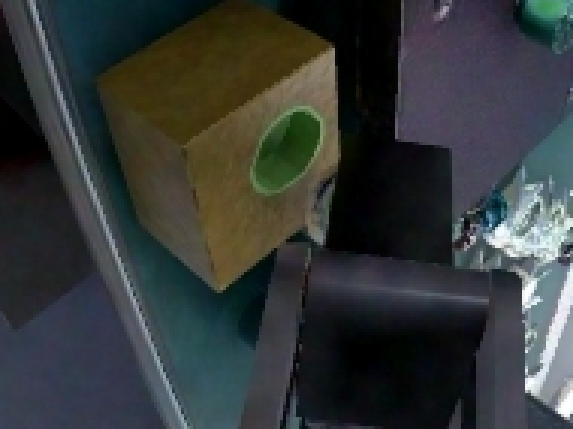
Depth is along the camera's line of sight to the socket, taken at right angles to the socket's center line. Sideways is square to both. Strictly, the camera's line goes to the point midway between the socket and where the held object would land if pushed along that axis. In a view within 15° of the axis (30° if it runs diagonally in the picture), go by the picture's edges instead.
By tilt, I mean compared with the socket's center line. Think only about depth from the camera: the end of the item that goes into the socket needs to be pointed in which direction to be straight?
Away from the camera
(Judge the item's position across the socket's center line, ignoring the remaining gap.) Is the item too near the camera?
No
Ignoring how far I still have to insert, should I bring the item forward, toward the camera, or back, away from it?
I should bring it forward.
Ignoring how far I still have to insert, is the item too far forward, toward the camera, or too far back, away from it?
It's too far back.
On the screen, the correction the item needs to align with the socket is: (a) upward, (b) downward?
(a) upward
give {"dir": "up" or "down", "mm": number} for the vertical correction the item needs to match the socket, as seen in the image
{"dir": "up", "mm": 3.6}
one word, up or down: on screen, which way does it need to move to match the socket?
up
